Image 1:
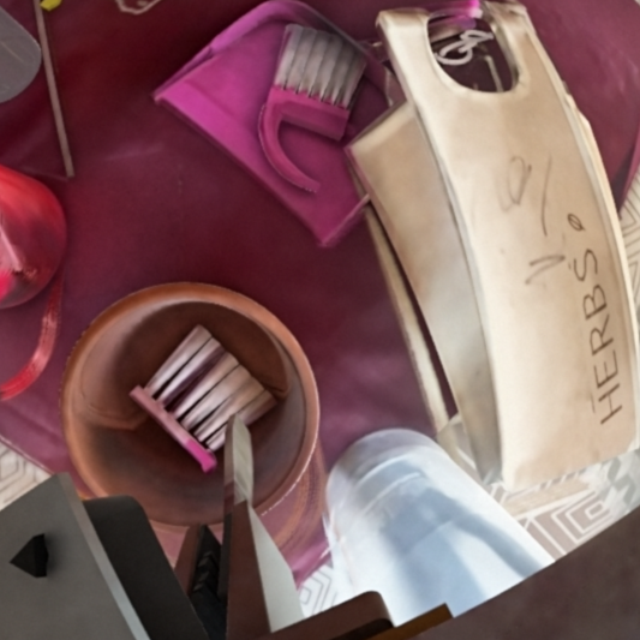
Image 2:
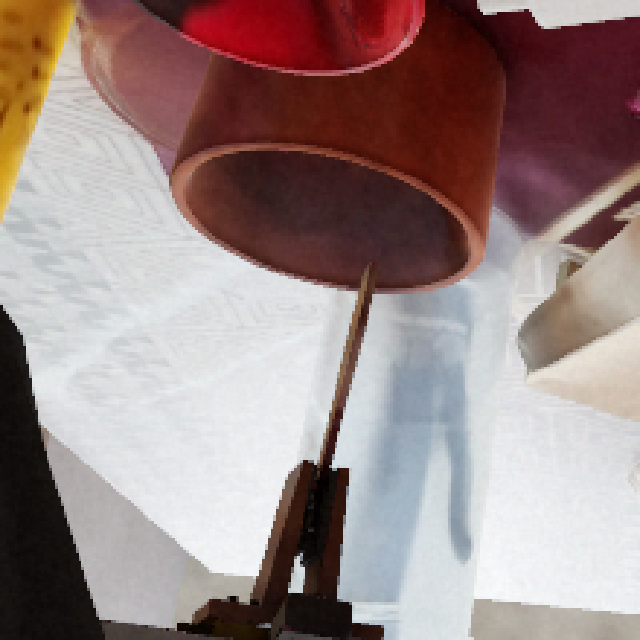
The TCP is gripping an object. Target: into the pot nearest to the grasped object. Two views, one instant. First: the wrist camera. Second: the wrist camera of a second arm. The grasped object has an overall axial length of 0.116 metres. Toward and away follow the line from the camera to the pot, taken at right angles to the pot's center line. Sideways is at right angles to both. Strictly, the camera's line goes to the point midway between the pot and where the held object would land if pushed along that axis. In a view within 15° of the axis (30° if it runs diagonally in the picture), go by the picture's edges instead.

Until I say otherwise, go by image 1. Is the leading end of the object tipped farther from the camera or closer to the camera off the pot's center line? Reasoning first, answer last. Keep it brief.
Leading end at (239, 424)
50 mm back along its center line: (239, 474)
If it were straight, that would be at (236, 467)
The difference has a component of 6.4 px farther from the camera
At about 2.6 px/mm, that's 6.4 / 2.6 = 2.5 mm
Its rear end leans asin(2.5 / 50) = 3° that way, so its leading end points closer to the camera
=> closer
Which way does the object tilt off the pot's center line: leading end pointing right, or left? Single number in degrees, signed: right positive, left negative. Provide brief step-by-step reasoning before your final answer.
Leading end at (239, 424)
50 mm back along its center line: (239, 474)
If it were straight, that would be at (236, 467)
The difference has a component of 5.0 px right
At about 2.81 px/mm, that's 5.0 / 2.81 = 1.8 mm
Its rear end leans asin(1.8 / 50) = 2° that way, so its leading end points left
=> -2
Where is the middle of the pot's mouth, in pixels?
(183, 419)
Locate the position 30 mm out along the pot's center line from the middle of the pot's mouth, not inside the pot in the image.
(173, 441)
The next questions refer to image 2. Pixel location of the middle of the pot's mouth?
(331, 225)
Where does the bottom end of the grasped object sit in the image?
(372, 266)
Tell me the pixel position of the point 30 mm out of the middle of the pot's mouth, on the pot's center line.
(316, 290)
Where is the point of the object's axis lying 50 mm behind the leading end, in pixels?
(345, 375)
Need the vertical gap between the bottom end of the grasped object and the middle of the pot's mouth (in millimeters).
5.6 mm
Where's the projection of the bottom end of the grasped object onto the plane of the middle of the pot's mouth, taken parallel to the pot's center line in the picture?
(374, 254)
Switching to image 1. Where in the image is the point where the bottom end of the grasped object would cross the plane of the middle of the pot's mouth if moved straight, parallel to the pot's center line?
(240, 421)
